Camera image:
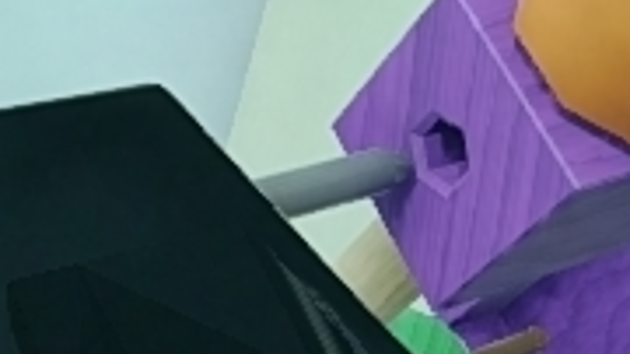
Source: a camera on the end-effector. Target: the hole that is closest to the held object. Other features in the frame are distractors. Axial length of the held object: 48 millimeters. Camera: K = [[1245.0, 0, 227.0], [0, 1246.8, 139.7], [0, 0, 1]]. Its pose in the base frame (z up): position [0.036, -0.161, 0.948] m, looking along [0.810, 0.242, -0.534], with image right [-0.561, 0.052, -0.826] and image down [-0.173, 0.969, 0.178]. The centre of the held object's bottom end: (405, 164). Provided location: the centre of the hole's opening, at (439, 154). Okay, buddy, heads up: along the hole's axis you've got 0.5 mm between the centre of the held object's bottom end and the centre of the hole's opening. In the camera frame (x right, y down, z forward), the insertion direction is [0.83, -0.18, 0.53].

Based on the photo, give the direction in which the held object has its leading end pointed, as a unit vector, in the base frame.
[0.00, -0.01, -1.00]

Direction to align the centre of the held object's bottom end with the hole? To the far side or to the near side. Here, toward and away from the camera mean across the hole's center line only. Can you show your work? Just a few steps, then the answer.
Leading end at (405, 164), hole at (439, 154)
Gap along the axis ≈ 0.5 mm
Pushed straight in, it lands at (409, 163)
Its miss has a component of 31.1 px to the far side
Scale that way ≈ 7.09 px/mm
Offset = 31.1 / 7.09 = 4.4 mm
So: Near side

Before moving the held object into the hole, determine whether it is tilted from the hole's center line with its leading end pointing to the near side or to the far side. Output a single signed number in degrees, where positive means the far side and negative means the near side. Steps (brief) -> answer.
Leading end at (405, 164)
10 mm back along its center line: (322, 185)
If it were straight, that would be at (322, 184)
The difference has a component of 0.1 px to the far side
At about 6.54 px/mm, that's 0.1 / 6.54 = 0.0 mm
Its back end leans asin(0.0 / 10) = 0° that way
So: 0

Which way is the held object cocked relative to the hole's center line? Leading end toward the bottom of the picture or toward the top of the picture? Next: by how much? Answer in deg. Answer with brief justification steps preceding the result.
Leading end at (405, 164)
10 mm back along its center line: (322, 185)
If it were straight, that would be at (322, 184)
The difference has a component of 1.1 px toward the bottom of the picture
At about 11.12 px/mm, that's 1.1 / 11.12 = 0.1 mm
Its back end leans asin(0.1 / 10) = 1° that way, so its leading end points toward the top of the picture
So: 1° up

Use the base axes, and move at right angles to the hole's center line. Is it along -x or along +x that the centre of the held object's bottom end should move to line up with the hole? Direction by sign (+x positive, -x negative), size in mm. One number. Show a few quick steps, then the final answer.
Move toward the bottom of the picture ≈ -0.1 mm, along [-0.35, 0.94, 0.00]
Move to the far side ≈ -4.4 mm, along [0.94, 0.35, 0.00]
x: -0.1 × -0.35 + -4.4 × 0.94 = -4.1 mm
So: -4.1

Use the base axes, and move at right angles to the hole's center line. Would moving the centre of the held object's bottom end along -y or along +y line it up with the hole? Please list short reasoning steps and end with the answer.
Move toward the bottom of the picture ≈ -0.1 mm, along [-0.35, 0.94, 0.00]
Move to the far side ≈ -4.4 mm, along [0.94, 0.35, 0.00]
y: -0.1 × 0.94 + -4.4 × 0.35 = -1.6 mm
So: -y

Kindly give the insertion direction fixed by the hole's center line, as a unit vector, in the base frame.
[0.00, 0.00, -1.00]

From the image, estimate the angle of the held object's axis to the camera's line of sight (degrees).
50

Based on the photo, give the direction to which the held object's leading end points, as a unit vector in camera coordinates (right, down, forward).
[0.83, -0.19, 0.53]

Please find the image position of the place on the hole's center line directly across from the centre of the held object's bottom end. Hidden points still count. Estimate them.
(435, 155)

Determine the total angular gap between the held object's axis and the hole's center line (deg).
1
